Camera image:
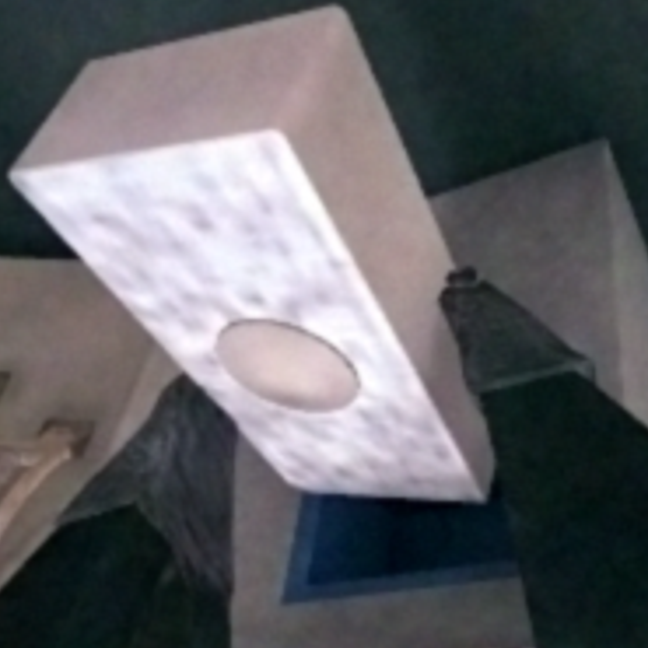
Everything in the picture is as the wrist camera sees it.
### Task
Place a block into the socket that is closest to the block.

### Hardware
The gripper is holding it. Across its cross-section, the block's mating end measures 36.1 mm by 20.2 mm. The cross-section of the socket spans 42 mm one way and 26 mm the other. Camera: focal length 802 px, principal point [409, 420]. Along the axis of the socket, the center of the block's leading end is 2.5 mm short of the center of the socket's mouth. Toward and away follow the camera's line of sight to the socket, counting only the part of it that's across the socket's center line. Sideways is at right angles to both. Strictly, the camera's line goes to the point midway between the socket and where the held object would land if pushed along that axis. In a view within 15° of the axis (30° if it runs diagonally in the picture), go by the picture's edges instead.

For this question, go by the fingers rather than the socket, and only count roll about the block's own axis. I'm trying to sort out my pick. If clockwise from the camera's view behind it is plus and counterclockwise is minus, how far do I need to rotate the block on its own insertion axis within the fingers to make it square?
-20°
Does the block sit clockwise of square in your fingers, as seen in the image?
Yes
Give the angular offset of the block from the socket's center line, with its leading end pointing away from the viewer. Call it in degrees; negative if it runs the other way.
6
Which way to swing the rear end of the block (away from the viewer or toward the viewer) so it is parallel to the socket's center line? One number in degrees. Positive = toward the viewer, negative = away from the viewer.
-6
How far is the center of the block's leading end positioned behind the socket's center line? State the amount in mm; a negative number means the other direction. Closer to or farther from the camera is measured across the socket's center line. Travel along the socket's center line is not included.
10.1
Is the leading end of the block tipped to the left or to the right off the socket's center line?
left
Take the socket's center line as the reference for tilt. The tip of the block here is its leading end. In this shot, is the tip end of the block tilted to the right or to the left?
It's tilted to the left.
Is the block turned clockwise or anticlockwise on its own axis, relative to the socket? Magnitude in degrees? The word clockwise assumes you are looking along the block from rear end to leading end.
9° clockwise
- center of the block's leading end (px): [401, 446]
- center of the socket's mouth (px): [423, 500]
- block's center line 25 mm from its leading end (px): [343, 358]
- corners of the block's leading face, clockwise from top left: [328, 398], [512, 399], [489, 504], [295, 492]
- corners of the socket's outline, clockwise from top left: [329, 456], [543, 411], [543, 555], [305, 586]
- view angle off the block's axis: 39°
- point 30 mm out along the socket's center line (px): [327, 398]
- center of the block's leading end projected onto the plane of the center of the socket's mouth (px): [408, 454]
